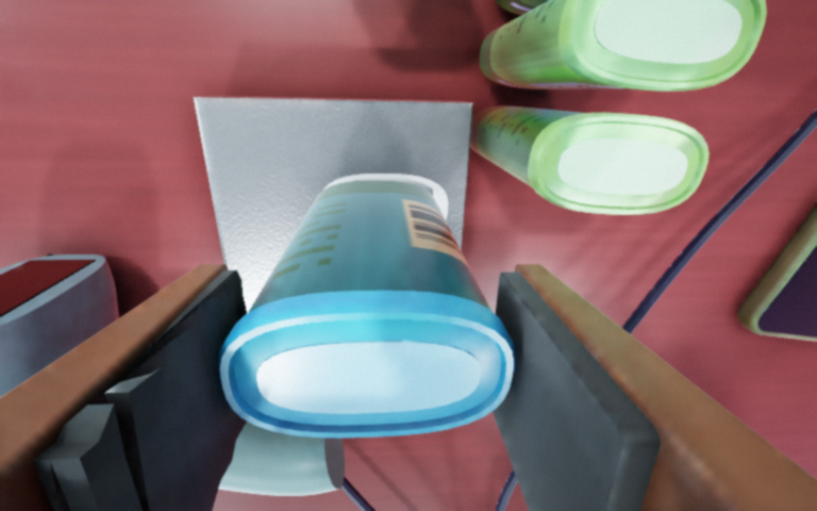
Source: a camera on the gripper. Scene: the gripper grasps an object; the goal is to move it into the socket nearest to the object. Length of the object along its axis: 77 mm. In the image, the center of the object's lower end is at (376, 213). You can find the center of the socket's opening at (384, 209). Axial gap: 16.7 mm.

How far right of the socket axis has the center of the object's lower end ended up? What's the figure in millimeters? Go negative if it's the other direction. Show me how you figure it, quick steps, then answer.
Leading end at (376, 213), socket at (384, 209)
Gap along the axis ≈ 16.7 mm
Pushed straight in, it lands at (376, 199)
Its miss has a component of 7.7 px left
Scale that way ≈ 2.78 px/mm
Offset = 7.7 / 2.78 = 2.8 mm
So: -2.8
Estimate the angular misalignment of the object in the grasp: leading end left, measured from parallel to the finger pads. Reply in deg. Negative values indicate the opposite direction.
1
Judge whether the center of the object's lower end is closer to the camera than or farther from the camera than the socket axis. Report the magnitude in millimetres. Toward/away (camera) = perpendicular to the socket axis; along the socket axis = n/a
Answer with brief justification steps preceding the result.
Leading end at (376, 213), socket at (384, 209)
Gap along the axis ≈ 16.7 mm
Pushed straight in, it lands at (376, 199)
Its miss has a component of 9.4 px closer to the camera
Scale that way ≈ 2.69 px/mm
Offset = 9.4 / 2.69 = 3.5 mm
So: Closer, 3.5 mm
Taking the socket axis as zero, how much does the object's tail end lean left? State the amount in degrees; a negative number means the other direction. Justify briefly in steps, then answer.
Leading end at (376, 213)
50 mm back along its center line: (373, 286)
If it were straight, that would be at (372, 287)
The difference has a component of 1.2 px right
At about 5.03 px/mm, that's 1.2 / 5.03 = 0.2 mm
Its tail end leans asin(0.2 / 50) = 0° that way
So: 0
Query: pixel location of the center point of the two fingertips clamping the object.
(375, 337)
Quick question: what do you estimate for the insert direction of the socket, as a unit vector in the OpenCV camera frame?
[-0.06, -0.40, 0.92]
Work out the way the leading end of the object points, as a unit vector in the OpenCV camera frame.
[-0.07, -0.39, 0.92]
